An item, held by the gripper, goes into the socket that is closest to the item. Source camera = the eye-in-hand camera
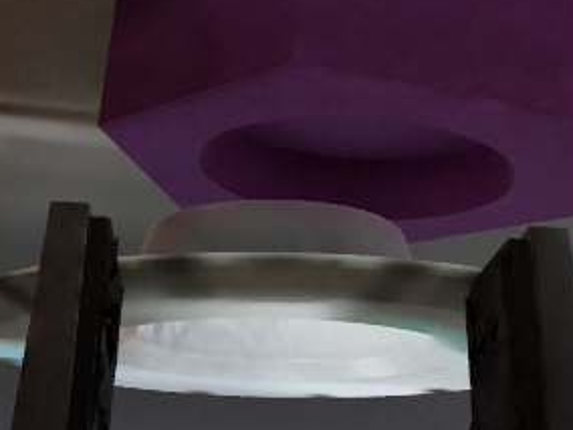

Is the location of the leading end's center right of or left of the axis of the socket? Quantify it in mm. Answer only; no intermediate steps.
12.0 mm left
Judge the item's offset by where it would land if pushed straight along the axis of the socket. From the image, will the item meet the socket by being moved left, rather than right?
No
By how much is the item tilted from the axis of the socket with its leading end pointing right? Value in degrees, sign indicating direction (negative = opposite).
-4
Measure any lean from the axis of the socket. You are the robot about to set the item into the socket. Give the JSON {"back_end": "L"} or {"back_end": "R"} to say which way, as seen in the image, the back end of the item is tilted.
{"back_end": "R"}
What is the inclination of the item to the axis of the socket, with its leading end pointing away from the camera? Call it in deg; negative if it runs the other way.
-1
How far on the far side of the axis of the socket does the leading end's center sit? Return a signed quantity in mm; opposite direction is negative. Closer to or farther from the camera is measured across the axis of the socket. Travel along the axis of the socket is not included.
1.2
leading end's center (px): (275, 233)
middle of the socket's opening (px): (353, 173)
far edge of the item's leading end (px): (276, 264)
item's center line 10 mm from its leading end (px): (274, 295)
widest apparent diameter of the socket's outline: 318 px
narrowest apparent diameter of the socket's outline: 102 px
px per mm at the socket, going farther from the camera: 2.0
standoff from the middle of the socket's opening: 10.6 mm
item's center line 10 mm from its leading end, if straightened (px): (270, 295)
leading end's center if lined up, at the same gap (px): (350, 237)
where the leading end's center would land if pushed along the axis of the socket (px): (280, 170)
